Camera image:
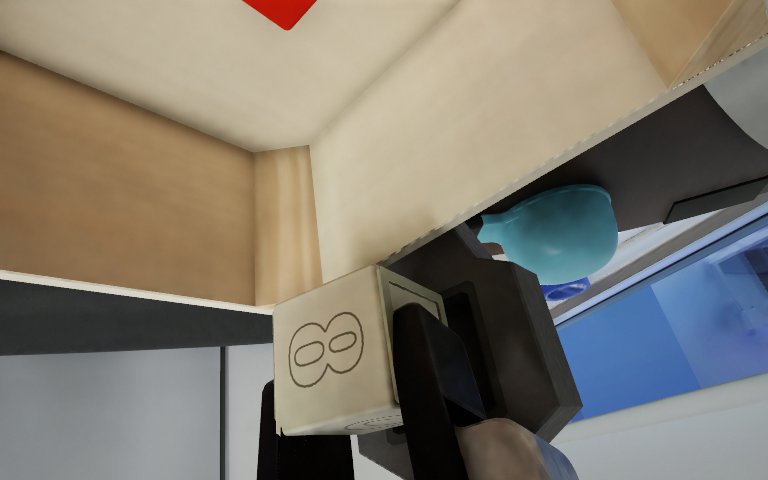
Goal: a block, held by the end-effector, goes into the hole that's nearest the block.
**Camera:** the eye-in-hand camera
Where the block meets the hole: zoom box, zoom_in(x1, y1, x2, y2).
zoom_in(260, 130, 610, 480)
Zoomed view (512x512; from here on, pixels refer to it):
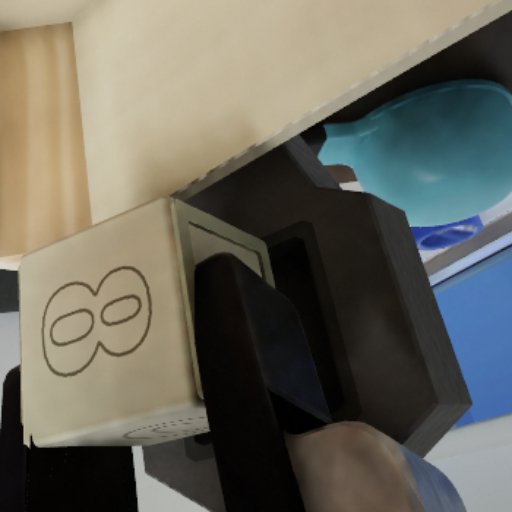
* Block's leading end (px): (206, 342)
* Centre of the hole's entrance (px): (248, 341)
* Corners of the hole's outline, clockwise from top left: (170, 289), (301, 233), (348, 409), (195, 447)
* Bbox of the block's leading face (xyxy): [127, 238, 306, 447]
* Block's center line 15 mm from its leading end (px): (157, 331)
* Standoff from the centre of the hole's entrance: 15.3 mm
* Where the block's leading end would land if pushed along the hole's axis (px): (256, 347)
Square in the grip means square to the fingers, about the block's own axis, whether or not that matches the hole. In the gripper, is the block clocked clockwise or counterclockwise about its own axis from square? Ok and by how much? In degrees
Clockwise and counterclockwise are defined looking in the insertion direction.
Clockwise, 10 degrees
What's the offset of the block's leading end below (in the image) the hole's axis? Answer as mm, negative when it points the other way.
0.9
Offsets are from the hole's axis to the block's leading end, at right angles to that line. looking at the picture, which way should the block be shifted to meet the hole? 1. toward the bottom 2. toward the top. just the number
2
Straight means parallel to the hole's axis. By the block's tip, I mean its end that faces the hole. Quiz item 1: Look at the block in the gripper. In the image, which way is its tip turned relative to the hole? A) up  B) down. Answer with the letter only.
B
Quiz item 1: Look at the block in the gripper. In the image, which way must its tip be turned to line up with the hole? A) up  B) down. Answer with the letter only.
A
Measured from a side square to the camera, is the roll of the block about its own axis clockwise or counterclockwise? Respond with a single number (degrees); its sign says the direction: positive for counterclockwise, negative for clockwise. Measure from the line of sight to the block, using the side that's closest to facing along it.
25
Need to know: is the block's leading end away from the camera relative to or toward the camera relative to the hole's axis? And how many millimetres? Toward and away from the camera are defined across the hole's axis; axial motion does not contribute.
Toward, 2.1 mm
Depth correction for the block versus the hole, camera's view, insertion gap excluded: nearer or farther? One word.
farther
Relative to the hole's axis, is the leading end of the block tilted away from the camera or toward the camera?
Away
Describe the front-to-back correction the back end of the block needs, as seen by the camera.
Leaning away from the camera
